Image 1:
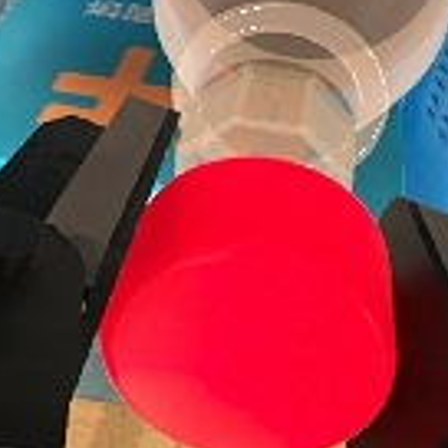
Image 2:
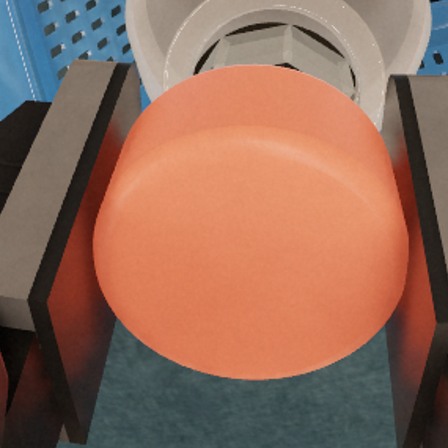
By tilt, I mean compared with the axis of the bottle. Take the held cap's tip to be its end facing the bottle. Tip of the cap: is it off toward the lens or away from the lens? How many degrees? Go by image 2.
Toward the lens, 6°

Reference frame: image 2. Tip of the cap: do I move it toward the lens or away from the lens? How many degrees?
Away from the lens, 6°

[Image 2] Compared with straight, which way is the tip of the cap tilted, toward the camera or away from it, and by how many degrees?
Toward the camera, 6°

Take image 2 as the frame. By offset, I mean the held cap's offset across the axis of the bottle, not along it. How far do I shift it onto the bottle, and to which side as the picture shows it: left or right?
1.5 mm to the right

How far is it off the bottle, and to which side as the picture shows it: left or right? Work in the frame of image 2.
1.5 mm to the left
